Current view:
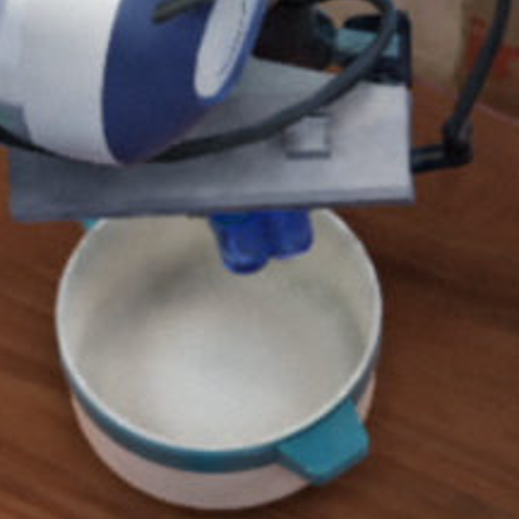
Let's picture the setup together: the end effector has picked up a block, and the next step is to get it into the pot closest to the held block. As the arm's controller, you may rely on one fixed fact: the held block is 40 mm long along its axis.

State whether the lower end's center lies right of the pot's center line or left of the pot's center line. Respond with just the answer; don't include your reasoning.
right
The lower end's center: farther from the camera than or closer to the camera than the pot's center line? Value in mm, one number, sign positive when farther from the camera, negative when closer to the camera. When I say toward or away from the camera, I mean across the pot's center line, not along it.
+23.8
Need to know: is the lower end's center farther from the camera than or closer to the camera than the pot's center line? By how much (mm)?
farther, 23.8 mm
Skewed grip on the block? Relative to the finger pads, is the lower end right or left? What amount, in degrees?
0°
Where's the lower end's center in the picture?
(260, 226)
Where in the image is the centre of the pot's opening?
(217, 308)
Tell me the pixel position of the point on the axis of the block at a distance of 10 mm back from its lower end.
(257, 214)
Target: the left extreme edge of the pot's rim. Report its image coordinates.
(62, 318)
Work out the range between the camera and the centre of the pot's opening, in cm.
150.9 cm
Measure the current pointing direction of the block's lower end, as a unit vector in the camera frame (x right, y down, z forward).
[0.15, 0.42, 0.90]
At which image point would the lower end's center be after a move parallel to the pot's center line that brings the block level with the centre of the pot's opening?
(261, 252)
